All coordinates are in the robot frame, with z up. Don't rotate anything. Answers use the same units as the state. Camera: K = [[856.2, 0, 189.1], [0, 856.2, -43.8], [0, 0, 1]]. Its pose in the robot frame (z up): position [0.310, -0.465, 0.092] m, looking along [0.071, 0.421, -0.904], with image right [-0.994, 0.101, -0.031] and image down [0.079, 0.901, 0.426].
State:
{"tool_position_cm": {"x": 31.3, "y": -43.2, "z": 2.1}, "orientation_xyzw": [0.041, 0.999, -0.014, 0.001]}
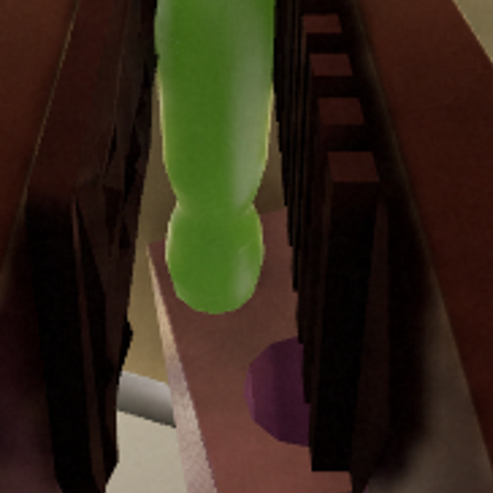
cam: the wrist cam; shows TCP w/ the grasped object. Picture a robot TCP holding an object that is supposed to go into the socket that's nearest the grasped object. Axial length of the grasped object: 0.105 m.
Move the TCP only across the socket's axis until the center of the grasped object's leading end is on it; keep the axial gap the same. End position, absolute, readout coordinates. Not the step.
{"x": 30.4, "y": -43.2, "z": 2.8}
